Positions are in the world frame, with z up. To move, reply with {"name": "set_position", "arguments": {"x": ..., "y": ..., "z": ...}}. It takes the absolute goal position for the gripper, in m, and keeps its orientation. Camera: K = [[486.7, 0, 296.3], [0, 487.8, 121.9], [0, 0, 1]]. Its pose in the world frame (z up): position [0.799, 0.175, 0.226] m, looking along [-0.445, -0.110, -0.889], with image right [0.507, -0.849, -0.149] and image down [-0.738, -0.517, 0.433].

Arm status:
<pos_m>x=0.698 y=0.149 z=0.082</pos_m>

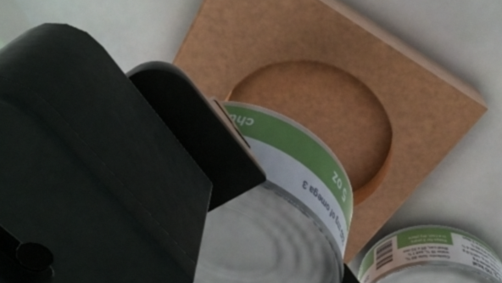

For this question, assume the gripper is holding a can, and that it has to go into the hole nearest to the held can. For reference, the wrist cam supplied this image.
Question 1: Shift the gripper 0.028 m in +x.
{"name": "set_position", "arguments": {"x": 0.726, "y": 0.149, "z": 0.082}}
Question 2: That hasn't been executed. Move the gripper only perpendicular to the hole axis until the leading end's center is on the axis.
{"name": "set_position", "arguments": {"x": 0.701, "y": 0.133, "z": 0.082}}
